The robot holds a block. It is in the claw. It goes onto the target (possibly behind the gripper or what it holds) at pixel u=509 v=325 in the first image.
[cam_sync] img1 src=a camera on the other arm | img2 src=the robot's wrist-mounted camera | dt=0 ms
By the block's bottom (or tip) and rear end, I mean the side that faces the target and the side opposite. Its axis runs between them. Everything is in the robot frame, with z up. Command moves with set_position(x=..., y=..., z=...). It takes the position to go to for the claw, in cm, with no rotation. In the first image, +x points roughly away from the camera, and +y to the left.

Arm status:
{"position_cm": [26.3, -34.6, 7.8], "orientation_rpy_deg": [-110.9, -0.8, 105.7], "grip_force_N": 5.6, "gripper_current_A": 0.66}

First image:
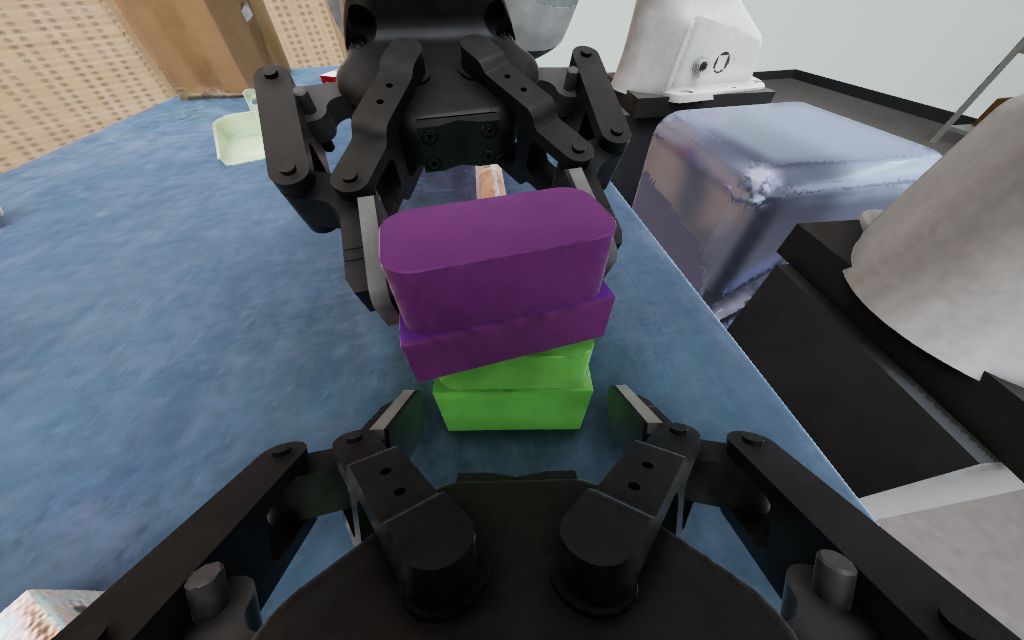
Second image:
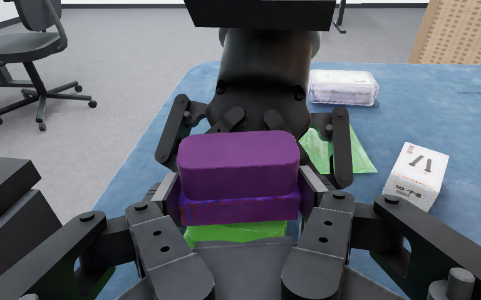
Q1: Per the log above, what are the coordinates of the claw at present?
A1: [26.3, -34.6, 7.8]
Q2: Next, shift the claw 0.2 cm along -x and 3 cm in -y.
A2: set_position(x=26.1, y=-37.6, z=7.8)
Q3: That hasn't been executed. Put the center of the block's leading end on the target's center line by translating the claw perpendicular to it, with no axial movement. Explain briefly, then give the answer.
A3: Now at [26.3, -34.6, 7.8]
Move by [0.2, -0.2, 0.0]
x: 26.3 + 0.2 = 26.5
y: -34.6 - 0.2 = -34.8
z: 7.8 + 0.0 = 7.8
Answer: set_position(x=26.5, y=-34.8, z=7.8)
